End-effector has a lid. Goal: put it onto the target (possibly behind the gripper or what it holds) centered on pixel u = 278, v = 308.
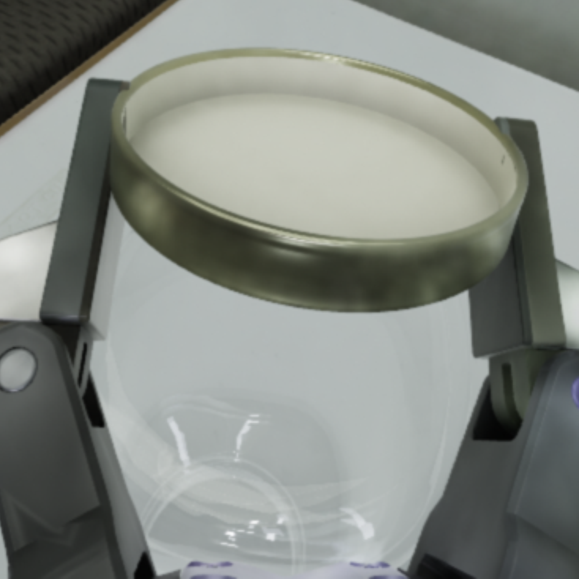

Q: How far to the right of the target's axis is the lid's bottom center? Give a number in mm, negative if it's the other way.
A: 0.3

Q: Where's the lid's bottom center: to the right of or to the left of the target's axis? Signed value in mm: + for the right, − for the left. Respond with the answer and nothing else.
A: 0.3
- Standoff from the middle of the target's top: 34.9 mm

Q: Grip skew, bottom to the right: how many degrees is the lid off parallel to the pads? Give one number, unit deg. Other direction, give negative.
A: -1

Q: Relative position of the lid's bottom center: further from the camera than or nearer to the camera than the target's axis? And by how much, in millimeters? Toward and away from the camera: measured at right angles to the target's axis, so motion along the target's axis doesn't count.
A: Further, 3.7 mm
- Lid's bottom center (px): [312, 178]
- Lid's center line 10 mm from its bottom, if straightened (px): [322, 137]
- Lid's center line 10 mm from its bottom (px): [321, 125]

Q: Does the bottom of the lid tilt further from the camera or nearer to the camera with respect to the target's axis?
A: Nearer

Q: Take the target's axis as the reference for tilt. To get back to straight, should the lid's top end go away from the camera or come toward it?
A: Toward
